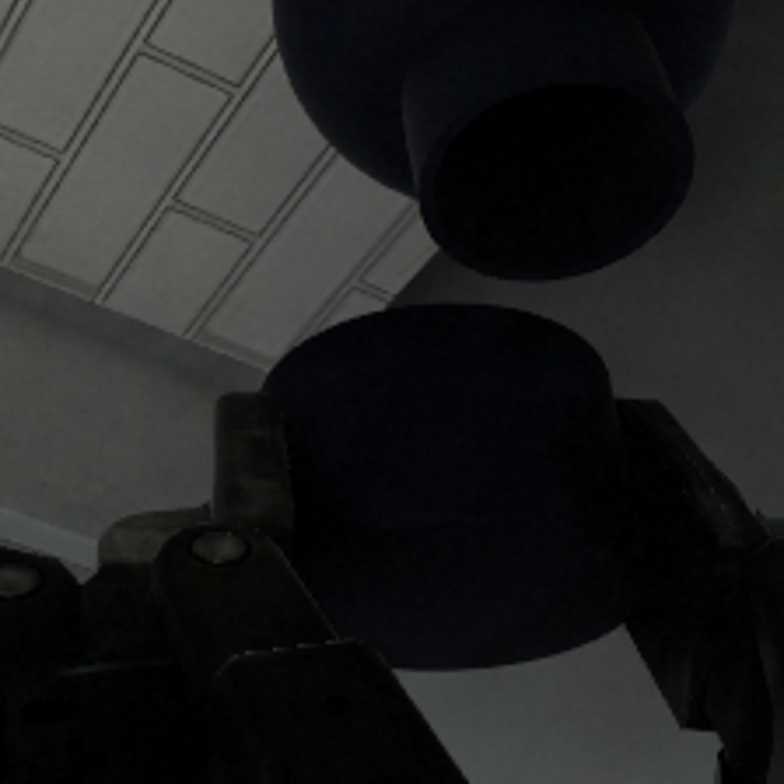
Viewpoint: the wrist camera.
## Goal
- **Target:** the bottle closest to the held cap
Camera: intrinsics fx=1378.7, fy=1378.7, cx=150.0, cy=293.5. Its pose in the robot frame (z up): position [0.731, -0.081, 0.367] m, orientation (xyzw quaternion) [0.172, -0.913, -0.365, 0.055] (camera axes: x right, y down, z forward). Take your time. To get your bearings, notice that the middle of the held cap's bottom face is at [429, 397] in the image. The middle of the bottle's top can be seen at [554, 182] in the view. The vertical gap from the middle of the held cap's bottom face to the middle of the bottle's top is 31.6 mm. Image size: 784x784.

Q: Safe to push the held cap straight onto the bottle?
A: No. Tilt the held cap's back end 3.7 degrees right and 10.6 degrees toward the camera, pivoting on its leading end. Shift the held cap 21.2 mm right and 2.1 mm toward the camera. Then slide it straight on.

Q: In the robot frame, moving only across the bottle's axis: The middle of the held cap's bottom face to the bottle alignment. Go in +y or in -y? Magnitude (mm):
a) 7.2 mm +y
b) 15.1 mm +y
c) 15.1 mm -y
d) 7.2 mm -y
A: c

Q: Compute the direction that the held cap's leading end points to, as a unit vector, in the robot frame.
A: [0.07, -0.18, -0.98]

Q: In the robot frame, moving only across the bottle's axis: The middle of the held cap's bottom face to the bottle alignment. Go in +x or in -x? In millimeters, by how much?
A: -x, 15.0 mm

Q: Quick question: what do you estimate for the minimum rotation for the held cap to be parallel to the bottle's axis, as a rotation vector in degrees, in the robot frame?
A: [11, 4, 0]
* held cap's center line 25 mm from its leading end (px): [450, 587]
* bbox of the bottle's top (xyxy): [418, 69, 694, 281]
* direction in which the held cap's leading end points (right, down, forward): [0.03, -0.81, 0.58]
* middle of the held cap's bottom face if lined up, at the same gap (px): [604, 350]
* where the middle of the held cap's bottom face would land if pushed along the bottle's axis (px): [402, 230]
